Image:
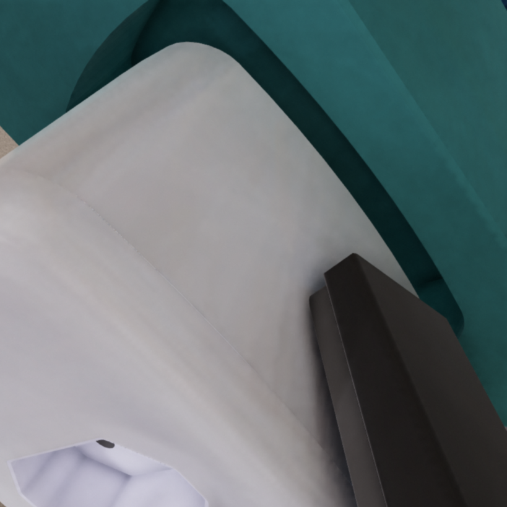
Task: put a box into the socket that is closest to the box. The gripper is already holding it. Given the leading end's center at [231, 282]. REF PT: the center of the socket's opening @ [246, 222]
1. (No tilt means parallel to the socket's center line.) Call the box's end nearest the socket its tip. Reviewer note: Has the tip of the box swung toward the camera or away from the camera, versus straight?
The tip has swung 15° away from the camera.
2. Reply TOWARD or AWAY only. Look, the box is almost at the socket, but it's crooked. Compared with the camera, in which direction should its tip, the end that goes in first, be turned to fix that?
TOWARD
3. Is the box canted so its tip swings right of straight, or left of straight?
Left
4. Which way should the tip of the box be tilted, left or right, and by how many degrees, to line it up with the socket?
Right, 3 degrees
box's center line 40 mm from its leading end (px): [125, 454]
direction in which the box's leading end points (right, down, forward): [0.42, -0.64, 0.65]
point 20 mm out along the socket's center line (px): [190, 295]
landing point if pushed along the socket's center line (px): [264, 237]
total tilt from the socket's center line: 15°
